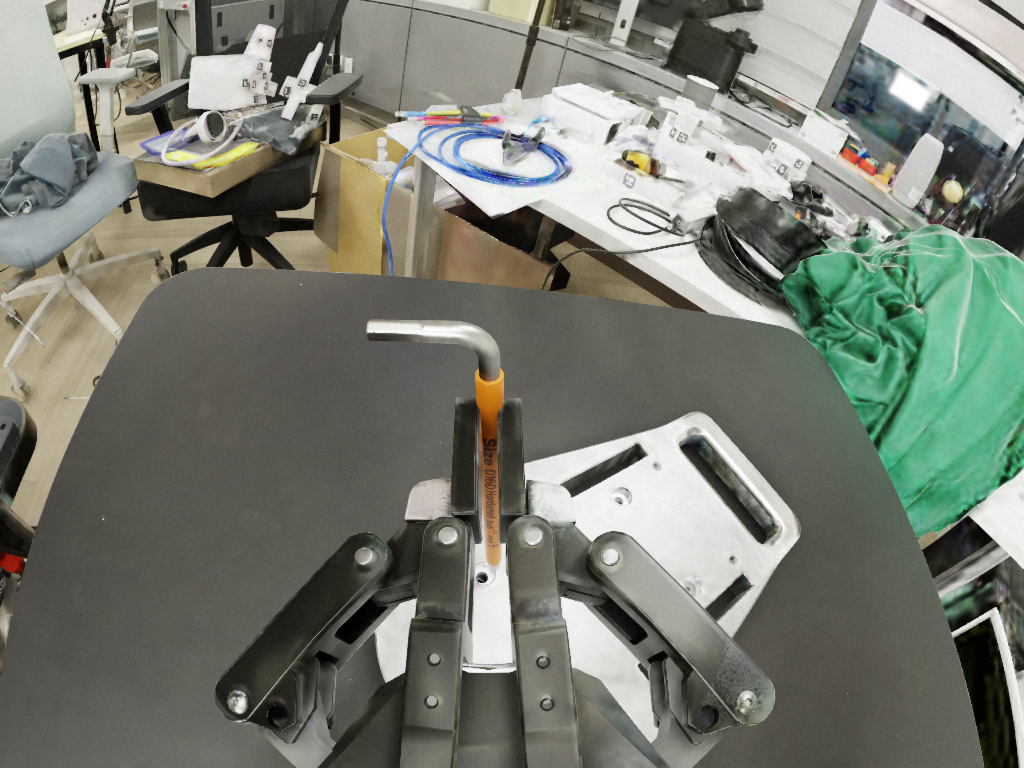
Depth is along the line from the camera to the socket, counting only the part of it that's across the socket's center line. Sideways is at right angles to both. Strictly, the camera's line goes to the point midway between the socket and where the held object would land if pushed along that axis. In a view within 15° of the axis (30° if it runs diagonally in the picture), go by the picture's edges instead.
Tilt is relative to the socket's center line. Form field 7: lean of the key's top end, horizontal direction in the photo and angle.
Left, 10°
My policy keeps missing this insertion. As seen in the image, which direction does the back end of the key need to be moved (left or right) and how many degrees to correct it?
Right, 10 degrees
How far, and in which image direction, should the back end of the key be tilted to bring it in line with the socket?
10° to the right
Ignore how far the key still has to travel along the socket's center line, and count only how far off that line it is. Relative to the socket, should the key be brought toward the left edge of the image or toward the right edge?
It should be brought toward the left edge.
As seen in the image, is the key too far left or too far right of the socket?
Too far right
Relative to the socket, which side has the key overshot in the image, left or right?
Right
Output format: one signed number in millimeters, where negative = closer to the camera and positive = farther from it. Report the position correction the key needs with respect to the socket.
-2
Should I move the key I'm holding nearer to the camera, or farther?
I should move it nearer.
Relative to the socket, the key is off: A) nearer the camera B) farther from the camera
B
